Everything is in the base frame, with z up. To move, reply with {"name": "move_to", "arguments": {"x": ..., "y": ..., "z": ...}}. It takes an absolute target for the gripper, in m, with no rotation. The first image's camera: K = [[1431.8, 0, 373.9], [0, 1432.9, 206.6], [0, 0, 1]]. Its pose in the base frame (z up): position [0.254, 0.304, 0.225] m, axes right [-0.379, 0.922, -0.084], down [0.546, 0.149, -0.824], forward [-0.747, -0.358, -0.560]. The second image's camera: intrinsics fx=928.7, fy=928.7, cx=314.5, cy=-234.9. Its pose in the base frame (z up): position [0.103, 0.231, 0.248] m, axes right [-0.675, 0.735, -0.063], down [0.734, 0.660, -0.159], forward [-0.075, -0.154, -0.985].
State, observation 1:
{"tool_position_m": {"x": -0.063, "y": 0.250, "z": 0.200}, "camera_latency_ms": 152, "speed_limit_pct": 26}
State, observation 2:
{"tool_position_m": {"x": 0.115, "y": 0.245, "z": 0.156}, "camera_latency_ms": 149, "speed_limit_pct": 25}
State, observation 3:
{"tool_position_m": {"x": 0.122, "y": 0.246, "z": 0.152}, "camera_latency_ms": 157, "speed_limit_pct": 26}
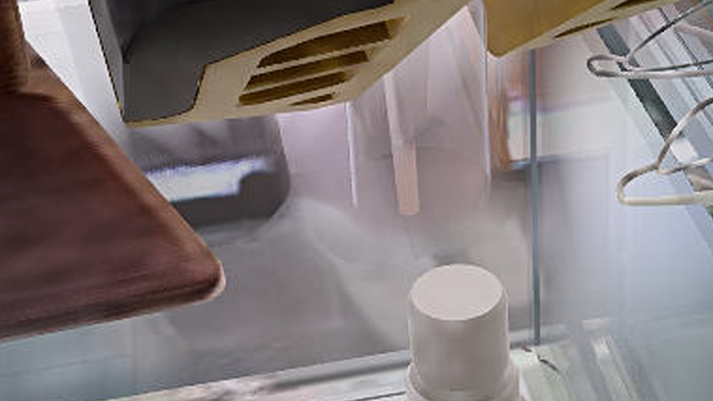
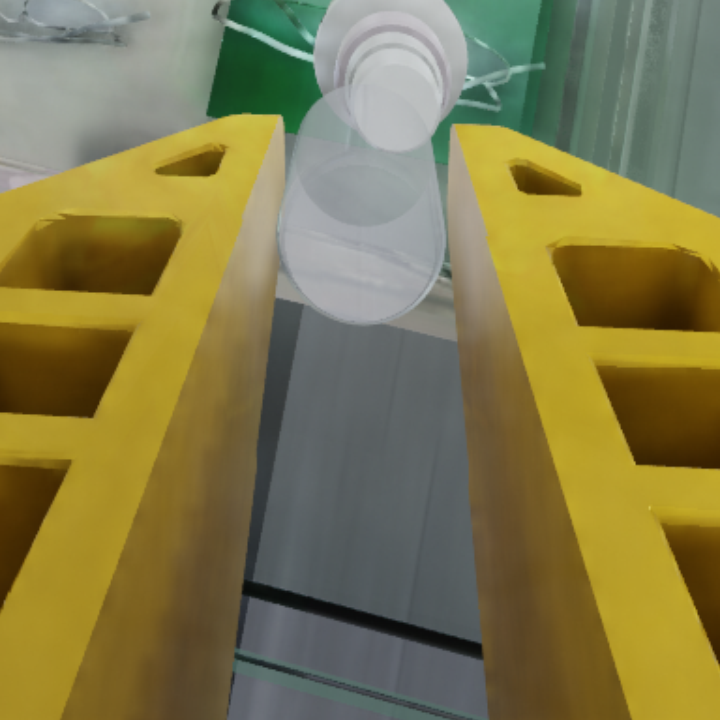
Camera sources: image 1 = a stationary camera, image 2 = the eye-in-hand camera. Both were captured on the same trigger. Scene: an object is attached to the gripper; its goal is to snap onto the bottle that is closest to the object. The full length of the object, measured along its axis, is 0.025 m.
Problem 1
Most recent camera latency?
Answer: 157 ms
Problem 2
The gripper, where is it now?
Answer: {"x": 0.122, "y": 0.246, "z": 0.152}
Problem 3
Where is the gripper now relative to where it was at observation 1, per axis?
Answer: {"x": 0.185, "y": -0.004, "z": -0.048}
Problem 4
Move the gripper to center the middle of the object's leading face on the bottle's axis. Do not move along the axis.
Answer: {"name": "move_to", "arguments": {"x": 0.118, "y": 0.248, "z": 0.152}}
